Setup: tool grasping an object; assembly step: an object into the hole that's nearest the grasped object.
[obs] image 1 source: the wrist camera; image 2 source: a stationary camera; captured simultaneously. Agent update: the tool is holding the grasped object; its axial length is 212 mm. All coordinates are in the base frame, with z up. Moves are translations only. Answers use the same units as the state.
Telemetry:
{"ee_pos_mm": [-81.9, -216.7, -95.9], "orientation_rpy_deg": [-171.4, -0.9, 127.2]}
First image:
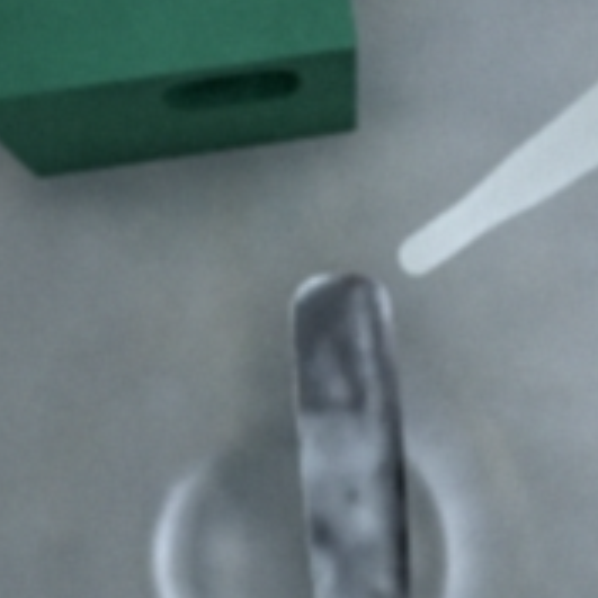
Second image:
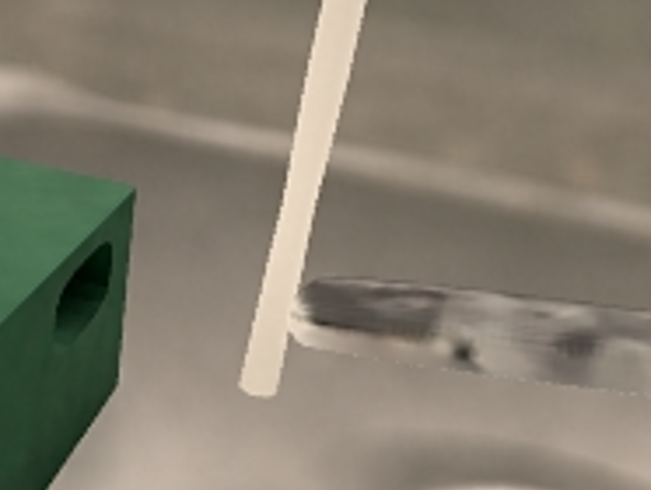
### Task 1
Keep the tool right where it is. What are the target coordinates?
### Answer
[-81.9, -216.7, -95.9]

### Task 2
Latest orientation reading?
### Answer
[-171.4, -0.9, 127.2]
